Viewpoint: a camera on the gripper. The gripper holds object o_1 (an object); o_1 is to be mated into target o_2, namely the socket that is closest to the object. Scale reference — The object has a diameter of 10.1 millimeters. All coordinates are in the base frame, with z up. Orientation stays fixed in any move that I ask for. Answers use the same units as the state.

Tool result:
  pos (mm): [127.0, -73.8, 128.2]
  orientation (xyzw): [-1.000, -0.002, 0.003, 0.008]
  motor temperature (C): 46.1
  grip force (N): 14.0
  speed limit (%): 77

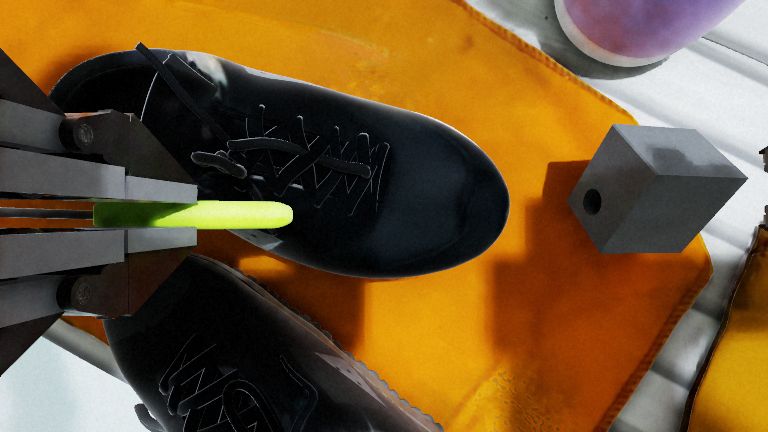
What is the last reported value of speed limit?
77%
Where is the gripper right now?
[127.0, -73.8, 128.2]
